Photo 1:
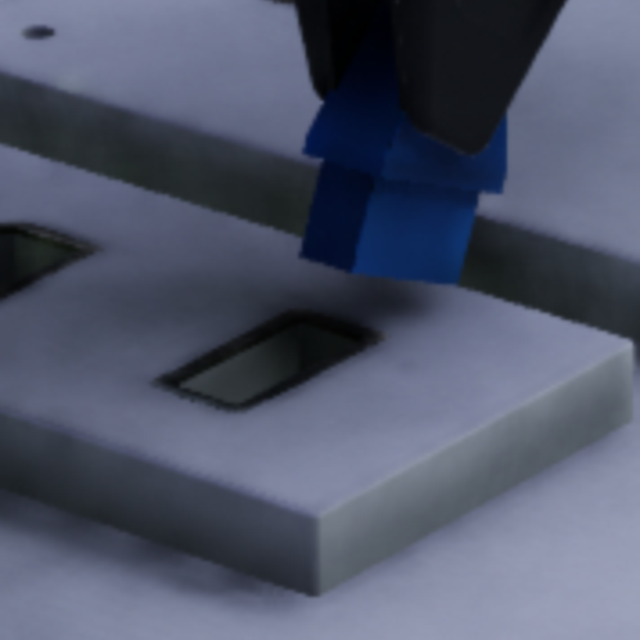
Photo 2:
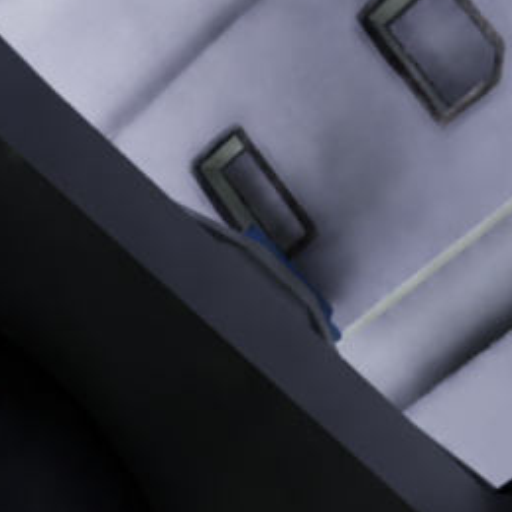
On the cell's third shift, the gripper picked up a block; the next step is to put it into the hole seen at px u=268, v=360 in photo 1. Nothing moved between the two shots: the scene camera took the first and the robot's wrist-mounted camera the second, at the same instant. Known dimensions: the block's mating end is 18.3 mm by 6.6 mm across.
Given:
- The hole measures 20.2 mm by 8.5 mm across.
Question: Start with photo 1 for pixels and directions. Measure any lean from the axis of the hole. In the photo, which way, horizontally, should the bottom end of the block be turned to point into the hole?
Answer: Right

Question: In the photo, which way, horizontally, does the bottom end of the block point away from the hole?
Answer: Left

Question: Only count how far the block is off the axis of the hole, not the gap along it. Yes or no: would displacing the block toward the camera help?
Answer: Yes

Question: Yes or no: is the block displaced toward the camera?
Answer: No

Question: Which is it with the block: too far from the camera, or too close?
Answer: Too far from the camera, 9 mm.

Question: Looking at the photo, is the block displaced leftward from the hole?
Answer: No

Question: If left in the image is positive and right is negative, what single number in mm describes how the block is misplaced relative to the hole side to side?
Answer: -11 mm

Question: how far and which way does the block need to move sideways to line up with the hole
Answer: 11 mm left

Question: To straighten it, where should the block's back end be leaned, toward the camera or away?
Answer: It should be leaned toward the camera.
